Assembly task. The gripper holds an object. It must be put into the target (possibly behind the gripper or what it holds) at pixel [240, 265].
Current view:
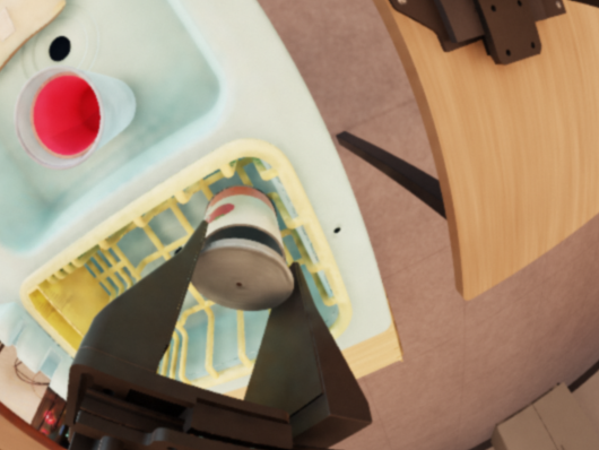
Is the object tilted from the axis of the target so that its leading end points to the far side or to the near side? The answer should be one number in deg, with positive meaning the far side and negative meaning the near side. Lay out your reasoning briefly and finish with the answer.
If it were straight, the object would be seen about 33° from end-on
It's seen about 53° from end-on
Its tail end leans 53 - 33 = 20° to the far side, so its leading end points to the near side
Answer: -20
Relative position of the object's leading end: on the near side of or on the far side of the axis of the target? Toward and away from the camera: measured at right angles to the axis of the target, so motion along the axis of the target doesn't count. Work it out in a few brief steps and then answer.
Leading end at (242, 270), target at (240, 265)
Gap along the axis ≈ 12.4 mm
Pushed straight in, it lands at (242, 256)
Its miss has a component of 8.6 px to the near side
Scale that way ≈ 1.79 px/mm
Offset = 8.6 / 1.79 = 4.8 mm
Answer: Near side
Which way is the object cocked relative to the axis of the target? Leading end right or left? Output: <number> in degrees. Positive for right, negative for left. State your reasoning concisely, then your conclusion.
Leading end at (242, 270)
10 mm back along its center line: (238, 288)
If it were straight, that would be at (242, 283)
The difference has a component of 4.2 px left
At about 2.38 px/mm, that's 4.2 / 2.38 = 1.8 mm
Its tail end leans asin(1.8 / 10) = 10° that way, so its leading end points right
Answer: 10
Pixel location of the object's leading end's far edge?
(245, 296)
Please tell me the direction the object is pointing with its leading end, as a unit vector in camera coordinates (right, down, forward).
[0.17, -0.76, 0.62]
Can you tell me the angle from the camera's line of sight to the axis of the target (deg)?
32
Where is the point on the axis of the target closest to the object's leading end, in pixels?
(240, 279)
